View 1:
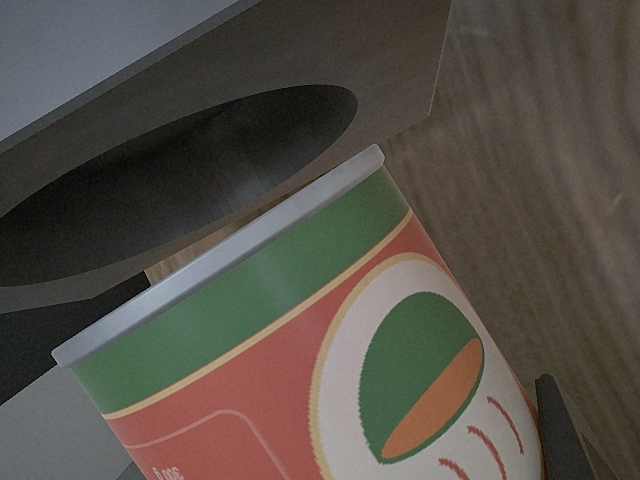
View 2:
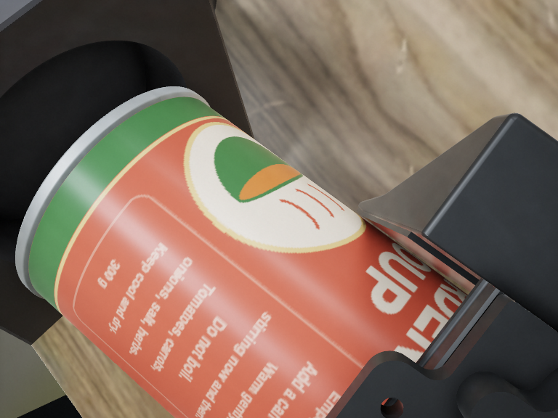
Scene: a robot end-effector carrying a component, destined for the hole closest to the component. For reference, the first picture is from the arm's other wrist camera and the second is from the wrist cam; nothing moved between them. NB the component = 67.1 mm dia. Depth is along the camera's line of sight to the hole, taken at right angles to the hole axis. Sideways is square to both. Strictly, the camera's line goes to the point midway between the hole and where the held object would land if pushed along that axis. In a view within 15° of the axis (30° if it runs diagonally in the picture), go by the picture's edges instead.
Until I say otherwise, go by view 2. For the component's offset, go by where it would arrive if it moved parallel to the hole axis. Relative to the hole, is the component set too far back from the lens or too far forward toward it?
Too far back from the lens, 7.8 mm.
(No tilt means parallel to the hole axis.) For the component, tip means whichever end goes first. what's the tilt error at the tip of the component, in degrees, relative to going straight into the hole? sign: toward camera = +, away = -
+10°
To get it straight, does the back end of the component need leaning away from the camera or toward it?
Toward the camera
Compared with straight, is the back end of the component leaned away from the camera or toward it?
Away from the camera
